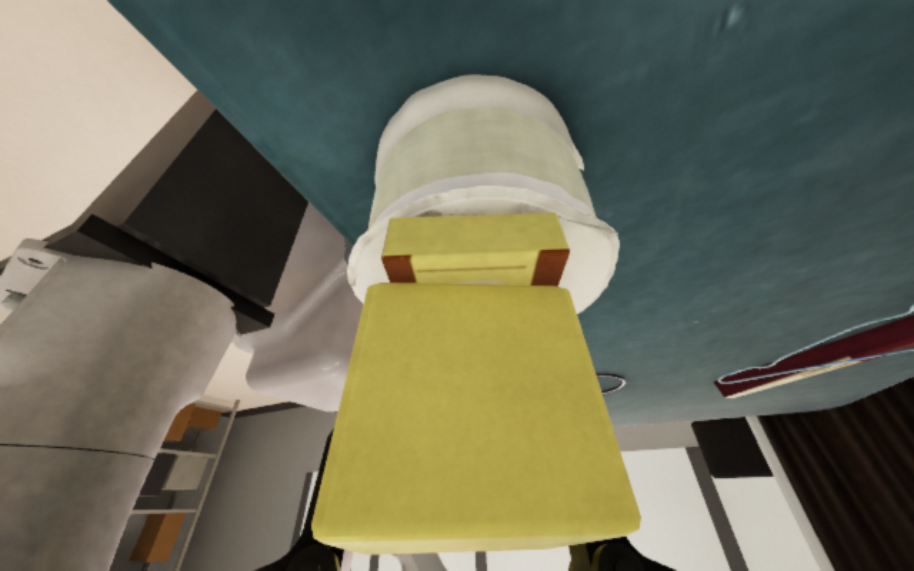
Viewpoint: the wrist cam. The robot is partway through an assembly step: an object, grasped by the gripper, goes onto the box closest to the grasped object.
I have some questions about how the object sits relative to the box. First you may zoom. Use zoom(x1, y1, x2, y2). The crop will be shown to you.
zoom(210, 51, 730, 571)
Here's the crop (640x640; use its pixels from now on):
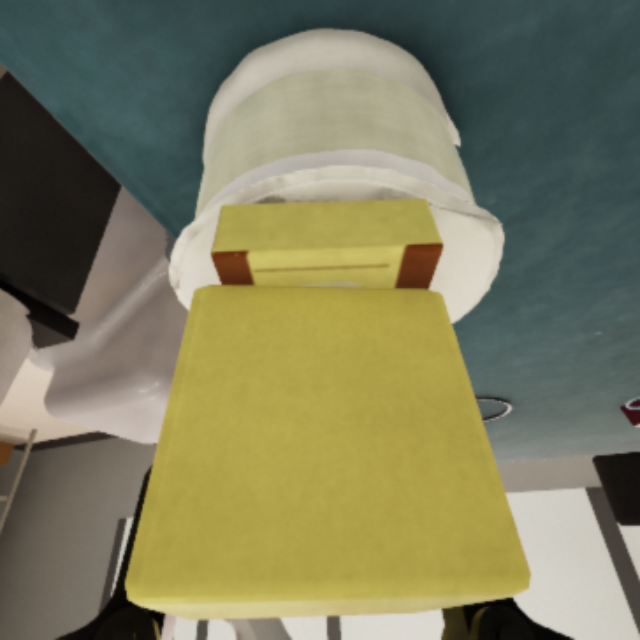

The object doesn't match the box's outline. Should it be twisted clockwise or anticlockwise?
anticlockwise

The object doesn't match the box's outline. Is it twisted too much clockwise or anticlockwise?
clockwise

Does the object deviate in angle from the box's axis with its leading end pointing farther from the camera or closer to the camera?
farther

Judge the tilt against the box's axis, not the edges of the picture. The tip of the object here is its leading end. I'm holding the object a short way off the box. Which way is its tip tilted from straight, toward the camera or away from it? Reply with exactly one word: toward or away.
away

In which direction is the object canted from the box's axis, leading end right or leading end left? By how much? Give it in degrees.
1.1 degrees left

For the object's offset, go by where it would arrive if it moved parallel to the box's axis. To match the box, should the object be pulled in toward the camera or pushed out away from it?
Pushed out

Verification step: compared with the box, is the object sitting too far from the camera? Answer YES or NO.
NO

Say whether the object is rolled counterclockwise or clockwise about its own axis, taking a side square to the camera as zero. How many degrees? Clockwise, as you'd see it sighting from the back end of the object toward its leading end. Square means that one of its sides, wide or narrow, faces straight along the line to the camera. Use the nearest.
6.0 degrees clockwise
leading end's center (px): [310, 352]
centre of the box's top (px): [328, 352]
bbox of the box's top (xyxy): [207, 246, 453, 404]
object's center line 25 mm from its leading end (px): [312, 420]
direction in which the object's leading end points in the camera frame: [-0.02, -0.75, 0.66]
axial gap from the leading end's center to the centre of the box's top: 4.7 mm
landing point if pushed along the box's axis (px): [309, 340]
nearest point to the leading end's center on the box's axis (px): [328, 363]
